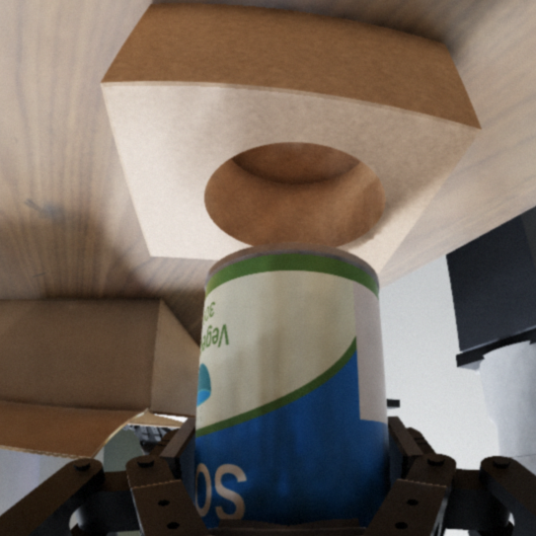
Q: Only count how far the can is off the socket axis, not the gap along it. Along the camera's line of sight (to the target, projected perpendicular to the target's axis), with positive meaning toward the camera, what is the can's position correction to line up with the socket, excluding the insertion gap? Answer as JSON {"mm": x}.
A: {"mm": 18.2}
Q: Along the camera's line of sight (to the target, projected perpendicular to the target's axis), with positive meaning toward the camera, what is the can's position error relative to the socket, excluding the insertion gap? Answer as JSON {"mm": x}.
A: {"mm": -18.2}
